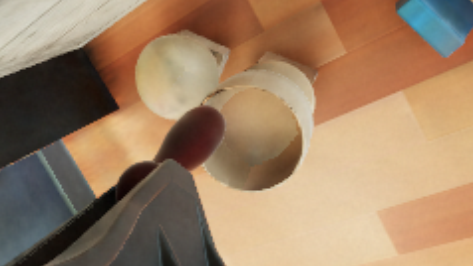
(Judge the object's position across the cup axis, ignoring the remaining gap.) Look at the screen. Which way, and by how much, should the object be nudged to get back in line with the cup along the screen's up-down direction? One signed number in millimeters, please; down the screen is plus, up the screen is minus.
+5.1 mm

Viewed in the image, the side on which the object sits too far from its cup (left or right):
Left

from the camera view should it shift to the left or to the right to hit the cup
to the right

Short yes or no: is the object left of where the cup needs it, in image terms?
Yes
